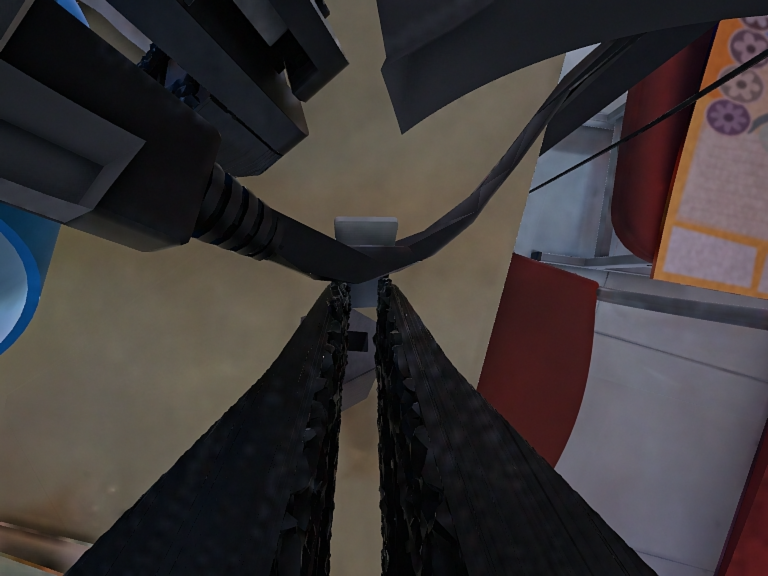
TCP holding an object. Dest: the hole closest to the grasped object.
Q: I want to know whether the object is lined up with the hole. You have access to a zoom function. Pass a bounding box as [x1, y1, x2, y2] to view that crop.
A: [240, 140, 490, 390]
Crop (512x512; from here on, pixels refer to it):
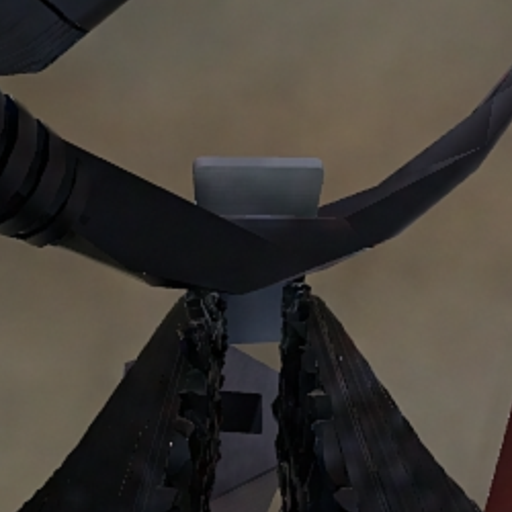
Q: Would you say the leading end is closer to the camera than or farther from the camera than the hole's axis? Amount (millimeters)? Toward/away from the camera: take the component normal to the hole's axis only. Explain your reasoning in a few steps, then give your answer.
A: Leading end at (249, 339), hole at (205, 409)
Gap along the axis ≈ 18.6 mm
Pushed straight in, it lands at (231, 410)
Its miss has a component of 4.6 px farther from the camera
Scale that way ≈ 5.55 px/mm
Offset = 4.6 / 5.55 = 0.8 mm
=> Farther, 0.8 mm
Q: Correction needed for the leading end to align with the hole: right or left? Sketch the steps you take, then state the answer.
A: Leading end at (249, 339), hole at (205, 409)
Gap along the axis ≈ 18.6 mm
Pushed straight in, it lands at (231, 410)
Its miss has a component of 25.9 px right
Scale that way ≈ 6.37 px/mm
Offset = 25.9 / 6.37 = 4.1 mm
=> Left
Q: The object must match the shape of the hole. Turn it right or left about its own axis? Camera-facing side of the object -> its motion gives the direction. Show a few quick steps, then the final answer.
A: Across its leading end, its midline runs from (205, 341) to (292, 337)
Matched to the hole, that would run from (205, 338) to (293, 341)
So it's rolled about 5° right
=> Left
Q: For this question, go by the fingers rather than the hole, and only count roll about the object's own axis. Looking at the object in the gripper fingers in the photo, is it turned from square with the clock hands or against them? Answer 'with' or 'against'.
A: against
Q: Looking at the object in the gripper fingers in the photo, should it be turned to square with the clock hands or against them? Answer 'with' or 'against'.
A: with
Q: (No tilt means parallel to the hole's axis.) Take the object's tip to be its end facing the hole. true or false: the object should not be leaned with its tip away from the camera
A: true
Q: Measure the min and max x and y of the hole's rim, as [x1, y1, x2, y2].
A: [143, 384, 262, 434]
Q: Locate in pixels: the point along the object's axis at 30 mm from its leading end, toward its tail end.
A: (260, 170)
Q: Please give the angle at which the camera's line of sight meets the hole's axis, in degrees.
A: 31°
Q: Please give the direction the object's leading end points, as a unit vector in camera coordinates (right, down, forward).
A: [-0.10, 0.58, 0.81]
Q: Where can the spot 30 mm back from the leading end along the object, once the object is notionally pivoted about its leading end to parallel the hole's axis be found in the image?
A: (295, 157)
